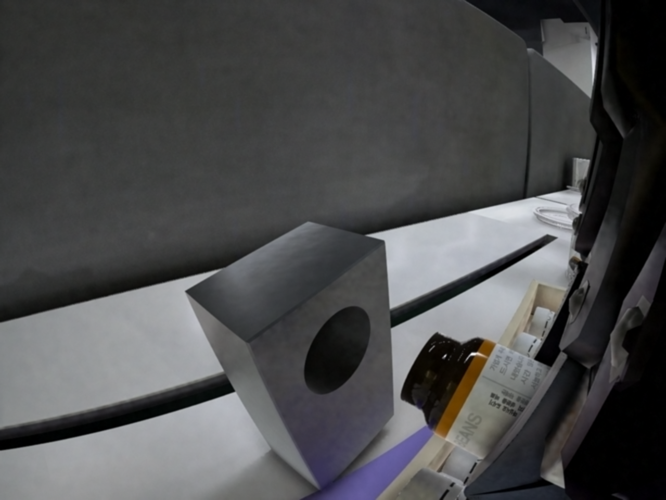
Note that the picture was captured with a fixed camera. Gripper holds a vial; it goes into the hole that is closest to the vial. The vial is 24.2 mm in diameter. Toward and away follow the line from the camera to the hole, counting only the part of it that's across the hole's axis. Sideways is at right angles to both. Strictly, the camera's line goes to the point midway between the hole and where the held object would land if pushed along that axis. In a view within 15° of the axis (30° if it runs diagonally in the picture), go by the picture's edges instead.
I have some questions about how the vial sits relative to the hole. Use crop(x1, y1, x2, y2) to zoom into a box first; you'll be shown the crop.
crop(240, 130, 610, 500)
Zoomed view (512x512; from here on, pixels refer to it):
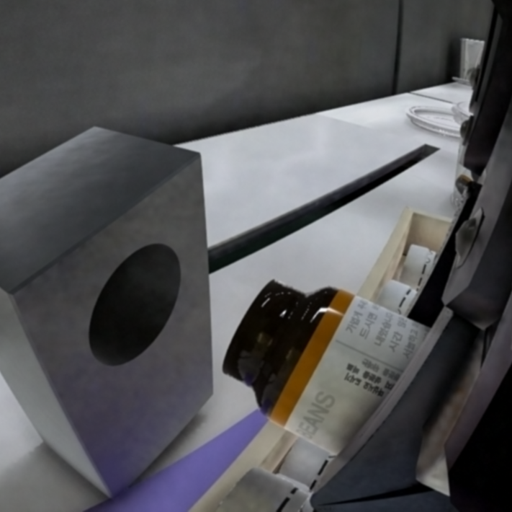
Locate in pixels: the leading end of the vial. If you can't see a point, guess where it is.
(252, 327)
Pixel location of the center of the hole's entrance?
(139, 307)
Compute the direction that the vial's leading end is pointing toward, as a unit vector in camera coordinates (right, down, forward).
[-0.75, -0.32, 0.58]
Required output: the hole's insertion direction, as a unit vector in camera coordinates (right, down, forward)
[-0.73, -0.23, 0.65]
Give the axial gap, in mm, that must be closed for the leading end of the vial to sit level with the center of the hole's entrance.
23.4 mm
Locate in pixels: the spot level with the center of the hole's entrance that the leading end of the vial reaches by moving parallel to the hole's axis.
(147, 278)
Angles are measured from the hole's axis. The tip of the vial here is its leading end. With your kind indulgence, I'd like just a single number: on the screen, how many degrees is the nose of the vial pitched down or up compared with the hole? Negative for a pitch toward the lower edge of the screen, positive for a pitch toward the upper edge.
+3°
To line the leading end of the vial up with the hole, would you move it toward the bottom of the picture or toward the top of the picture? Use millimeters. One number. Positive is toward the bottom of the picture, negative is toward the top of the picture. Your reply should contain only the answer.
5.8
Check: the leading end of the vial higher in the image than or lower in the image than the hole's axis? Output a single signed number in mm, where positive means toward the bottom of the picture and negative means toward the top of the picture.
-5.8
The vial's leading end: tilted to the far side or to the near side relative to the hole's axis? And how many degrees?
near side, 6°
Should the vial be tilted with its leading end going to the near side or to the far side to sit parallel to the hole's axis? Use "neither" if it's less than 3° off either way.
far side
